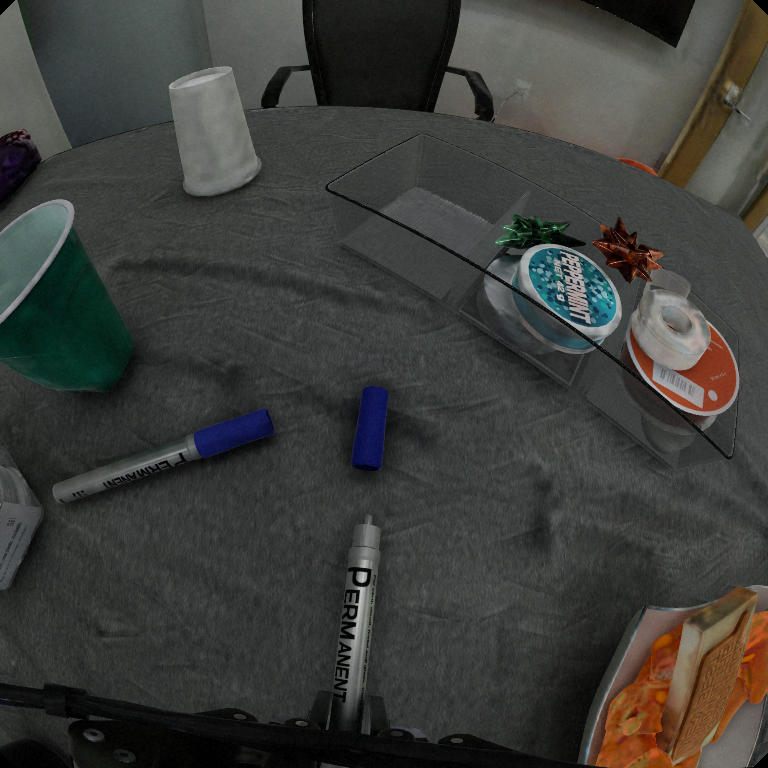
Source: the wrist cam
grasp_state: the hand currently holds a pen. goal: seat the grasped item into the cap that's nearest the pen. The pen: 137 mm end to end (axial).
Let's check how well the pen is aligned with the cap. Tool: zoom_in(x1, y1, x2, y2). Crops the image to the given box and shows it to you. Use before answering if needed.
zoom_in(310, 420, 490, 600)
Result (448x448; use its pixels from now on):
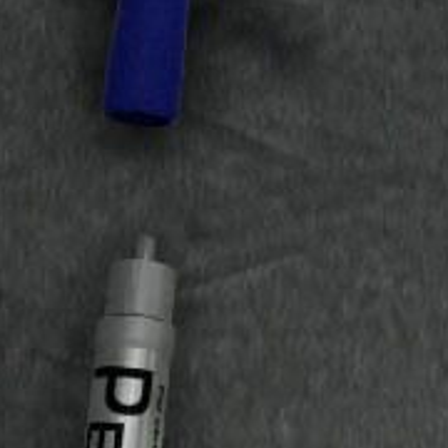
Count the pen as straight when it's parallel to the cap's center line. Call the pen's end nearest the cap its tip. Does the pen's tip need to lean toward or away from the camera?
It needs to lean toward the camera.
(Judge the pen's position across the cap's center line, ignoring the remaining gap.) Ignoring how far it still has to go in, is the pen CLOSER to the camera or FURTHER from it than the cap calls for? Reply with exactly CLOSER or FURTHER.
CLOSER
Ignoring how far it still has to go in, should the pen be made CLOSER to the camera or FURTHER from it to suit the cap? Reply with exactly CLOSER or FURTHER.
FURTHER
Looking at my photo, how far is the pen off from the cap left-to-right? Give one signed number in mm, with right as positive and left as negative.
+4.6 mm
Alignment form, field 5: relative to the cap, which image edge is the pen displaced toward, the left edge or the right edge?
Right edge
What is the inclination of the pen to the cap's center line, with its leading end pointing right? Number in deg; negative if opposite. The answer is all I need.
0
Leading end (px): (147, 234)
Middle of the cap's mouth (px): (139, 118)
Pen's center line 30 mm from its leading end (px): (130, 378)
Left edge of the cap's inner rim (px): (106, 114)
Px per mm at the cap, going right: 4.6
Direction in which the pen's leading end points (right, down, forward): [0.09, -0.75, 0.66]
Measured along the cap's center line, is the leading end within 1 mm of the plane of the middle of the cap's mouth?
No
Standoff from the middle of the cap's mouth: 25.8 mm
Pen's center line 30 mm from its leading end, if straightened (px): (130, 381)
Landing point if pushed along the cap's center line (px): (162, 111)
